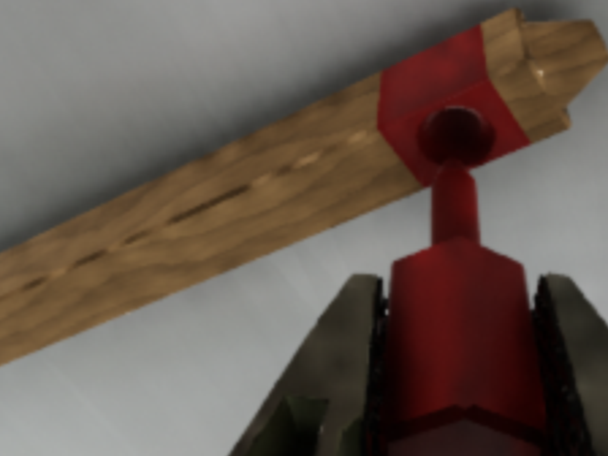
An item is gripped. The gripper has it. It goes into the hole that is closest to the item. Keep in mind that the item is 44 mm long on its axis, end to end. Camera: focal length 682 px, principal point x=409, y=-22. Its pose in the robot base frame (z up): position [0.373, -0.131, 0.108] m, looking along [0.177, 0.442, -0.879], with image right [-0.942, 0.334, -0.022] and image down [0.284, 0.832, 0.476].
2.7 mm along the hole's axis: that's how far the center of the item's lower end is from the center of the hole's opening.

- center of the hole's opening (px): x=455, y=137
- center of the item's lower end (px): x=452, y=164
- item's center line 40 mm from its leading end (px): x=461, y=428
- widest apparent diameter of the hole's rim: 72 px
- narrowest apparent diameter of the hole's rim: 55 px
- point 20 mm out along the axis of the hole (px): x=461, y=239
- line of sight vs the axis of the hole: 42°
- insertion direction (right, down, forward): [0.02, -0.48, 0.88]
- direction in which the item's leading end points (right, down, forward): [0.03, -0.46, 0.89]
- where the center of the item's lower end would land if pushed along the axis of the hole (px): x=452, y=152
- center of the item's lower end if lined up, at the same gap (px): x=456, y=149
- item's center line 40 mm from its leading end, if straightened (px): x=465, y=433
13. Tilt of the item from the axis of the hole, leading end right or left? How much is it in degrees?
right, 1°
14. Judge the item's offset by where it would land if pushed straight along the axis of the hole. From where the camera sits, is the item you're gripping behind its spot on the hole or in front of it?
Behind
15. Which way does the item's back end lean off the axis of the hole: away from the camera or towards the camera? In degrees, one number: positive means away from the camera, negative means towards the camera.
-1
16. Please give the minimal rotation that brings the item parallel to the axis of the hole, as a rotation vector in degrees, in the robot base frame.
[-1, 0, 0]
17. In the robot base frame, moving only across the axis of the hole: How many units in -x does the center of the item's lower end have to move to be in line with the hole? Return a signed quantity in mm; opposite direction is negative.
1.5
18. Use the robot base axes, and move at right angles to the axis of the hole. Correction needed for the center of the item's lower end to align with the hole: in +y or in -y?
-y
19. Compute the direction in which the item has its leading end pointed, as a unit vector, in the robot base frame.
[0.00, 0.02, -1.00]
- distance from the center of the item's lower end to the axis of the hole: 3.2 mm
